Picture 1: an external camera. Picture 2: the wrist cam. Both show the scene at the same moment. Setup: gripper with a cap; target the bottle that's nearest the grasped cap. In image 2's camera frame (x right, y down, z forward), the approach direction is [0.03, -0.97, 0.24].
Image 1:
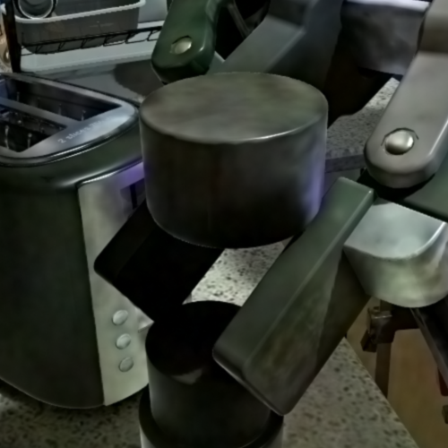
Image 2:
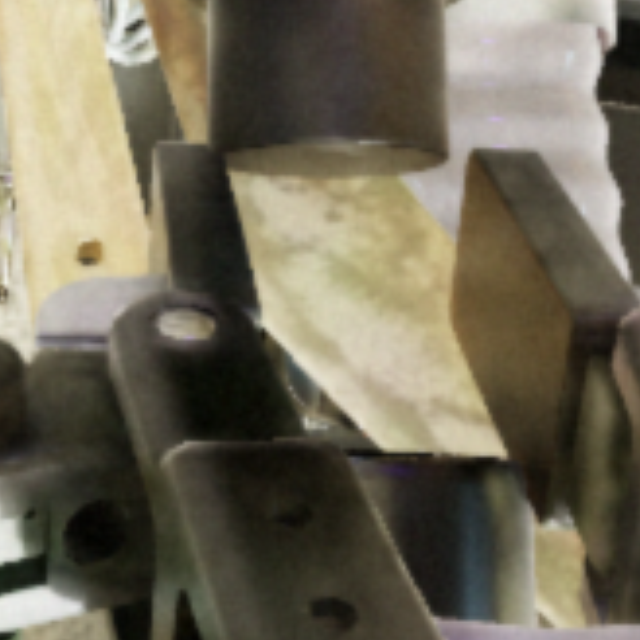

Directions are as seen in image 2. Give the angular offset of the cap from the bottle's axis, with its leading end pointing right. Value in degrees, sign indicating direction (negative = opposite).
0.4

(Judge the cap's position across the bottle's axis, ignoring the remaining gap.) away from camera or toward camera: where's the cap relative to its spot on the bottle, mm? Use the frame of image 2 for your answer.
toward camera, 4.7 mm

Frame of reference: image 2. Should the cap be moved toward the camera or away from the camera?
away from the camera

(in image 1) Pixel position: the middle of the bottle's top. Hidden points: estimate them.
(208, 337)

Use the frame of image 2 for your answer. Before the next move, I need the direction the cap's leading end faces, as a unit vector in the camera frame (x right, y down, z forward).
[0.03, -0.97, 0.24]

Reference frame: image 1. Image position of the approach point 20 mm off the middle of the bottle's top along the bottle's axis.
(205, 252)

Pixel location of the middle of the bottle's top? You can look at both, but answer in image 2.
(327, 162)

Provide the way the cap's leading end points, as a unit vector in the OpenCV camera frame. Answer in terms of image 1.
[0.07, 0.87, 0.49]

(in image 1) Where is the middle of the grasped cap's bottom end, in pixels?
(233, 204)

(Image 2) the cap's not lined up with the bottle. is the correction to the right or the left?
to the left

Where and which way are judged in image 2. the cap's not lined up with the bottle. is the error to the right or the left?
to the right

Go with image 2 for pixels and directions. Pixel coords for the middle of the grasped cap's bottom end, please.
(364, 453)

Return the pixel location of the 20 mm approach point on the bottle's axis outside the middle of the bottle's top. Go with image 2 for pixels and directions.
(331, 361)

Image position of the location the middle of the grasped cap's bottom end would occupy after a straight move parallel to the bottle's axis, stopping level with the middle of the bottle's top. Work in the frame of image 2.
(358, 155)

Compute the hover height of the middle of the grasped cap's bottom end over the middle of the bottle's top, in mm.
28.7 mm

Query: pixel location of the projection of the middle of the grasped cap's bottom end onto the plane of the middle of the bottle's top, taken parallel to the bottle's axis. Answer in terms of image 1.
(234, 331)
